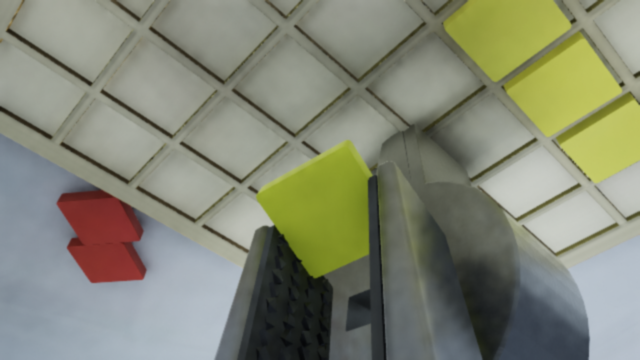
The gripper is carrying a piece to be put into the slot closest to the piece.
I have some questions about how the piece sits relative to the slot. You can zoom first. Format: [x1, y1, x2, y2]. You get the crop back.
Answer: [240, 20, 580, 360]
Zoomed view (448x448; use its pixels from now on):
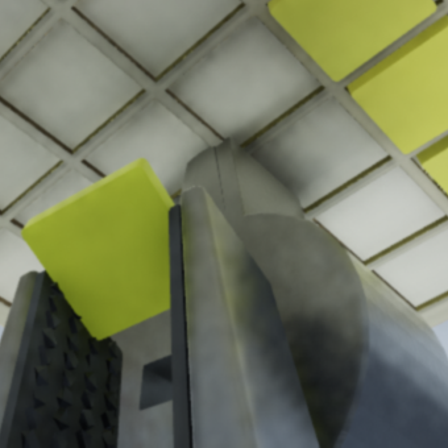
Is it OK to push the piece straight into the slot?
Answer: Not yet. Tilt the piece's rear end 21° toward the bottom of the picture and 10° toward the viewer, pivoting on its leading end. Twist it 14° clockwise, as seen from its rear end. Shift the piece 5 mm toward the bottom of the picture and 3 mm away from the viewer. Then slide it straight in.
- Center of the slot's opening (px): (197, 367)
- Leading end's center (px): (156, 308)
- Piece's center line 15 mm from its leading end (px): (111, 241)
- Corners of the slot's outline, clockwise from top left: (143, 365), (261, 319), (262, 369), (138, 411)
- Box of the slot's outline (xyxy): [138, 319, 262, 411]
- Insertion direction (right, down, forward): [0.72, 0.53, 0.45]
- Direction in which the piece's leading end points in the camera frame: [0.53, 0.81, 0.24]
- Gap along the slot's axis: 17 mm
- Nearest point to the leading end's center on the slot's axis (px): (134, 327)
